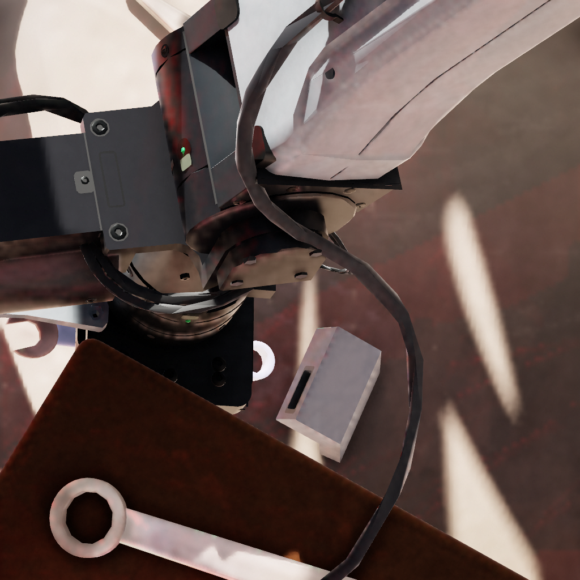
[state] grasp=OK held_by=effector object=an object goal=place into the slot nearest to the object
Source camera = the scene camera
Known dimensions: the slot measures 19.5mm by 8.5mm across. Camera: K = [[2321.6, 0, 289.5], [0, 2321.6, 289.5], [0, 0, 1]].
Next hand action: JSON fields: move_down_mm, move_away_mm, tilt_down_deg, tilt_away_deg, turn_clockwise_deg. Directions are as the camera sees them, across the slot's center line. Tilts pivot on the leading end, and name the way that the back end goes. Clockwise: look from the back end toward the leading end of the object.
{"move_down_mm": 4.3, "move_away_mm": -6.3, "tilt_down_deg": -20, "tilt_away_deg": 5, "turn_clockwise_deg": 11}
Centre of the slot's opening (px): (299, 389)
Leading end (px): (272, 363)
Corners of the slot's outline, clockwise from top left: (304, 370), (312, 369), (295, 409), (286, 409)
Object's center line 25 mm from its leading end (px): (220, 356)
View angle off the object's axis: 65°
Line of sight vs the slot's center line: 68°
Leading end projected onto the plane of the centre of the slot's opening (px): (299, 378)
